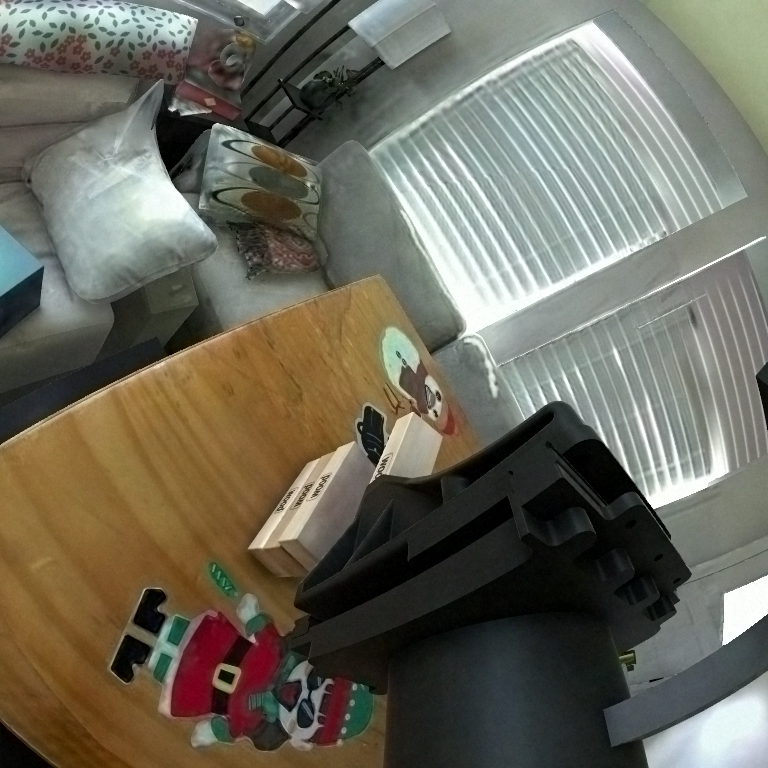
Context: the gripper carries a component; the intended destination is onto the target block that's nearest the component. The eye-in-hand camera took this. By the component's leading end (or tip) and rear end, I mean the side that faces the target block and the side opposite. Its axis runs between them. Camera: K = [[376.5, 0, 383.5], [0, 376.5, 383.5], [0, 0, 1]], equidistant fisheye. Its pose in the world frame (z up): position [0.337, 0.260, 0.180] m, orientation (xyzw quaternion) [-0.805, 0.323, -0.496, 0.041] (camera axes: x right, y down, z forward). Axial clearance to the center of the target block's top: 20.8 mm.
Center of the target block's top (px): (343, 500)
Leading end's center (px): (390, 486)
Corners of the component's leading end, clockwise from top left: (396, 419), (426, 443), (383, 561), (344, 538)
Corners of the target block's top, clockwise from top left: (354, 439), (379, 470), (329, 572), (294, 538)
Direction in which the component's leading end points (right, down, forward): [-0.60, 0.38, 0.71]
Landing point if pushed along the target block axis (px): (361, 494)
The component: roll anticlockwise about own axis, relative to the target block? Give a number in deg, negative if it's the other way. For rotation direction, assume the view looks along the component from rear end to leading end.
10
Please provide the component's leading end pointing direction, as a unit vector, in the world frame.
[0.22, -0.15, -0.96]
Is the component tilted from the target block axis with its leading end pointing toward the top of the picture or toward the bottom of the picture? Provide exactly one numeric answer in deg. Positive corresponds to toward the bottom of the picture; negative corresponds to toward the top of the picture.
0
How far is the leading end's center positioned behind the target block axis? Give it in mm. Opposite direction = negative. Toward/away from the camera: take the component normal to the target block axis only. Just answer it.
15.3
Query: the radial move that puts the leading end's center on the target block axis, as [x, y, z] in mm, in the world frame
[-12.6, 8.7, 0.0]
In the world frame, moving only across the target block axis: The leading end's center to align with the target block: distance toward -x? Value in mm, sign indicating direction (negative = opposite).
12.6
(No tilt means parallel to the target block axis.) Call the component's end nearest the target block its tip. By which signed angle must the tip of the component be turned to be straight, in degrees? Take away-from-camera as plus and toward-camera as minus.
-16°
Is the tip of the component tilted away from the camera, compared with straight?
Yes
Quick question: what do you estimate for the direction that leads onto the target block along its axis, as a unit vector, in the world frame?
[0.00, 0.00, -1.00]
